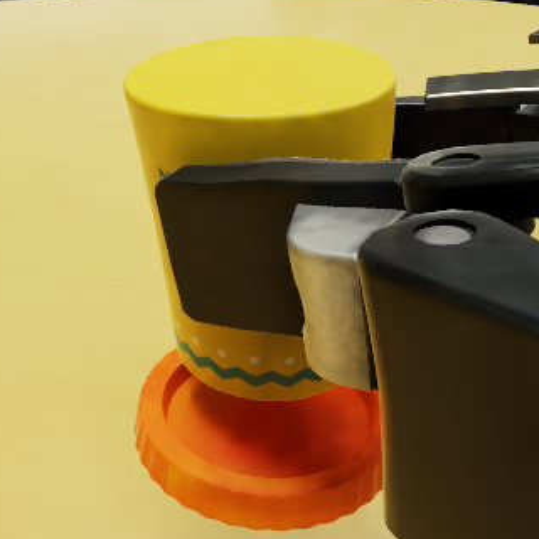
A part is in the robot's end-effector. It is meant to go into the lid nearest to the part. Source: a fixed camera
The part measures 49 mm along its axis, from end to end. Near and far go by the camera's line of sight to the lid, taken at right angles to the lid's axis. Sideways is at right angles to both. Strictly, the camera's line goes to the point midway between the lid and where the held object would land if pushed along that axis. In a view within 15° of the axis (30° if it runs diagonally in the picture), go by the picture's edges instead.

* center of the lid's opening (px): [270, 399]
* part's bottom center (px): [270, 340]
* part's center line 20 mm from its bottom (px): [269, 240]
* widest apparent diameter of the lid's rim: 215 px
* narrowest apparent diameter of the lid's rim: 139 px
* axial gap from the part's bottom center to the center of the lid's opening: 0.0076 m
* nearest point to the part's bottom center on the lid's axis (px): [272, 363]
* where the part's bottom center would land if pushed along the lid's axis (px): [268, 375]
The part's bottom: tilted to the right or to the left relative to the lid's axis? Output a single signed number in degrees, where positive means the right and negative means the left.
1
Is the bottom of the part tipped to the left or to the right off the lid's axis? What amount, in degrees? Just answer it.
1° right
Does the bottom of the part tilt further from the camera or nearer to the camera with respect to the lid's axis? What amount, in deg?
1° further
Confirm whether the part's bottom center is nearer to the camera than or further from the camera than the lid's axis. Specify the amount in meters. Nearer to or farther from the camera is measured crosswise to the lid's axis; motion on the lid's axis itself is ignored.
0.0070 m further
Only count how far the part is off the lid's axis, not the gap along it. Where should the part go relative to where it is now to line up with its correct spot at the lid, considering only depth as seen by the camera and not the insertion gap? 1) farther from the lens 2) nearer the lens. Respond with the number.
2
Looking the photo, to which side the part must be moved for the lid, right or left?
Right
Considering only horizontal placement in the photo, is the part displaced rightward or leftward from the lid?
It's displaced leftward.
